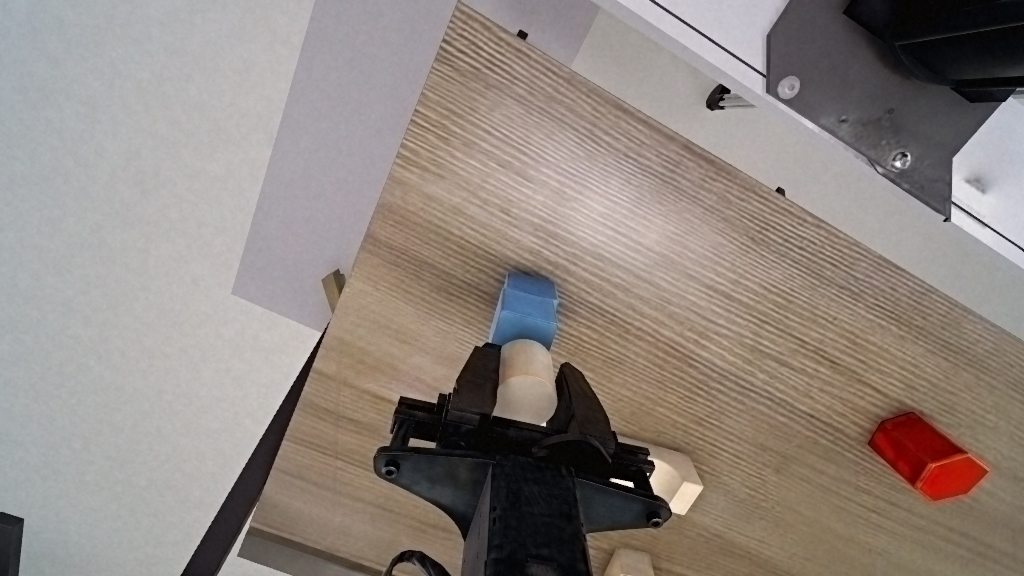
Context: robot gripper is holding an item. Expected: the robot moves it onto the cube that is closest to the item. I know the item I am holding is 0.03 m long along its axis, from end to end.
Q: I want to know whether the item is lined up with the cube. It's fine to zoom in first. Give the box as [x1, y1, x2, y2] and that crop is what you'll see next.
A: [450, 260, 630, 440]
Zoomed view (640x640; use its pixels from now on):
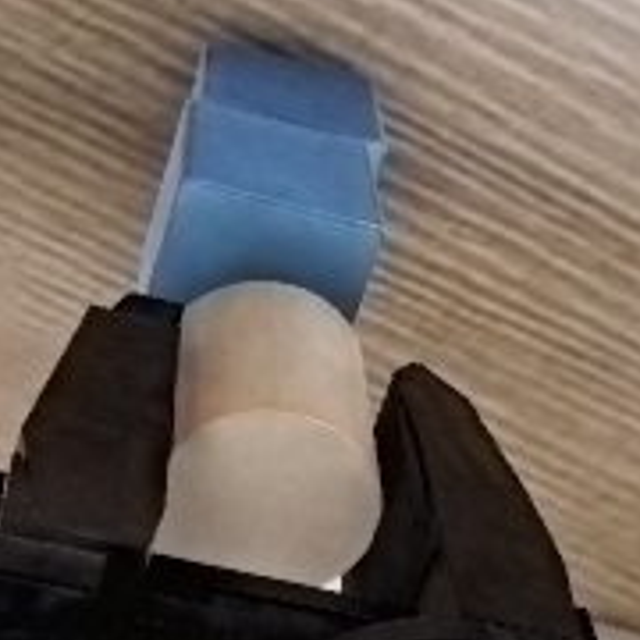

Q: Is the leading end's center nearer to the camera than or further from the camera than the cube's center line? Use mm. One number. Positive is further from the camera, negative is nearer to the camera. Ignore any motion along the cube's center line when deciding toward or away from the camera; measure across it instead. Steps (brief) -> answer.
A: Leading end at x=259, y=367, cube at x=256, y=292
Gap along the axis ≈ 1.8 mm
Pushed straight on, it lands at x=259, y=360
Its miss has a component of 67.5 px further from the camera
Scale that way ≈ 6.2 px/mm
Offset = 67.5 / 6.2 = 10.9 mm
Answer: 10.9

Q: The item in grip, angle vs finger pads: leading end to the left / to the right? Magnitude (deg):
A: 0 deg

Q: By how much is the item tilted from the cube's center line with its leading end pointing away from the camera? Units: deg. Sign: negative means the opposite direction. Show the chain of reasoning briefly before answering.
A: Leading end at x=259, y=367
20 mm back along its center line: x=262, y=458
If it were straight, that would be at x=261, y=453
The difference has a component of 5.4 px further from the camera
At about 6.53 px/mm, that's 5.4 / 6.53 = 0.8 mm
Its back end leans asin(0.8 / 20) = 2° that way, so its leading end points nearer to the camera
Answer: -2

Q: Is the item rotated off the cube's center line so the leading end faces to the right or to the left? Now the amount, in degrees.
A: 0 deg
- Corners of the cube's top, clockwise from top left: x=180, y=175, x=390, y=230, x=326, y=402, x=126, y=353
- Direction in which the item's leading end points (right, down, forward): [0.00, -0.42, 0.91]
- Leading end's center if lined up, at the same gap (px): x=256, y=299
